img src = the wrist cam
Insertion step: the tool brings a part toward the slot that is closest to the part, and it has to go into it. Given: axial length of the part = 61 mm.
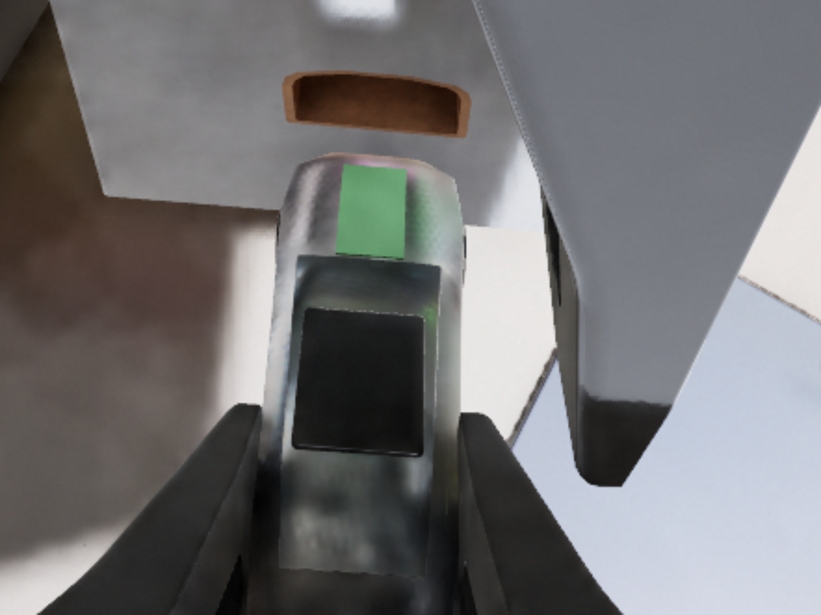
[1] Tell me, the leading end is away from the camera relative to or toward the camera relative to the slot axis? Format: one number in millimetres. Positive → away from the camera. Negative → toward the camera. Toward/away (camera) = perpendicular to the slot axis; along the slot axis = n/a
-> -4
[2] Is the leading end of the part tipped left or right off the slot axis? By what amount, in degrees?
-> 0°
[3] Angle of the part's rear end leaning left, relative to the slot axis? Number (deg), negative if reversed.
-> 0
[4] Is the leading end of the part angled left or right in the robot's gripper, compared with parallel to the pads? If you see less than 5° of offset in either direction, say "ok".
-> ok
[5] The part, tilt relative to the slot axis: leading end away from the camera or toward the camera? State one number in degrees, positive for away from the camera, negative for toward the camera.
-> 1
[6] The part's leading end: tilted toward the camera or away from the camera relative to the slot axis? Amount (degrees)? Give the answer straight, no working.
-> 1° away
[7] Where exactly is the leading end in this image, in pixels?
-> (376, 162)
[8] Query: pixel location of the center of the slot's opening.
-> (377, 103)
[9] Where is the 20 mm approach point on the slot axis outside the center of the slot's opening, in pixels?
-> (371, 220)
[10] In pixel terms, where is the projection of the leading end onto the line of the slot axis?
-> (373, 178)
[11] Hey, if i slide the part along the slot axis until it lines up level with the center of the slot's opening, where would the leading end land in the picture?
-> (380, 86)
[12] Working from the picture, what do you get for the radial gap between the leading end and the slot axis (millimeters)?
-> 4
